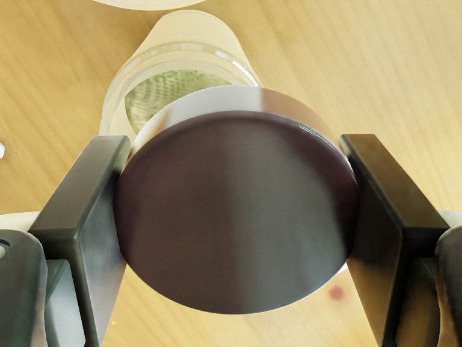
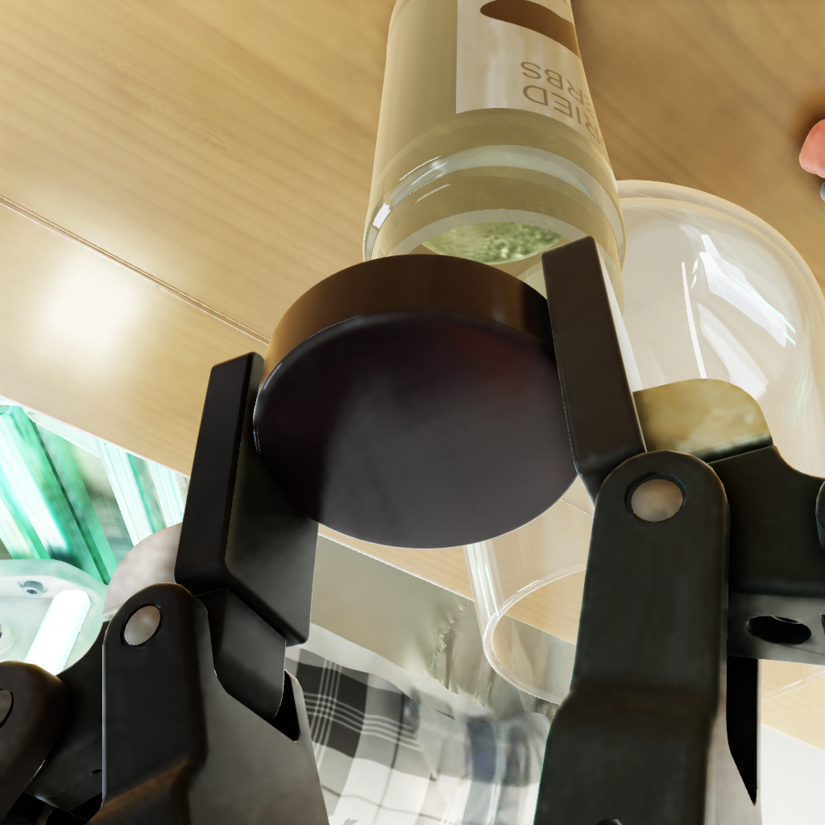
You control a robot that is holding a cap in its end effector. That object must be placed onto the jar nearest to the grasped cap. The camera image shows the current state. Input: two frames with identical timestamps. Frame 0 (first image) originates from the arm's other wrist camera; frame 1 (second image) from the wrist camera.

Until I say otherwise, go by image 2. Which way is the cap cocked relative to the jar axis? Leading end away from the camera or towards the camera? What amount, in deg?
6 deg away

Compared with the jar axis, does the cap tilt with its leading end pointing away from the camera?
yes

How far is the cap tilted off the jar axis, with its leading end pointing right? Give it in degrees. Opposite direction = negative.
-1

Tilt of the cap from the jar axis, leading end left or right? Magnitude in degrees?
1 deg left

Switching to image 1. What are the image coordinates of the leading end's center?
(235, 191)

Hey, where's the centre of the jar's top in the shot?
(187, 146)

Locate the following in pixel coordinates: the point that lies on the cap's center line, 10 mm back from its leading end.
(237, 222)

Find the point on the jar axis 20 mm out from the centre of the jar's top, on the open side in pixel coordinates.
(185, 187)

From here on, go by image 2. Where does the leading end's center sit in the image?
(422, 386)

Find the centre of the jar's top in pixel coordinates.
(494, 314)

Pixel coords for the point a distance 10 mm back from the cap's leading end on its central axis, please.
(421, 436)

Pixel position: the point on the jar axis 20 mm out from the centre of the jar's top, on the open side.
(497, 415)

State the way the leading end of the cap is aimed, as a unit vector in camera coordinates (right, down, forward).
[0.02, -0.69, 0.73]

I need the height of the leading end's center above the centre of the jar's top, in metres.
0.0148

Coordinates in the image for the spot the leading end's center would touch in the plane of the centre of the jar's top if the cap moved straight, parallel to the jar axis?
(425, 313)

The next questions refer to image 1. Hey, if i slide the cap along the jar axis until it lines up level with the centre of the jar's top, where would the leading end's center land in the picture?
(230, 161)
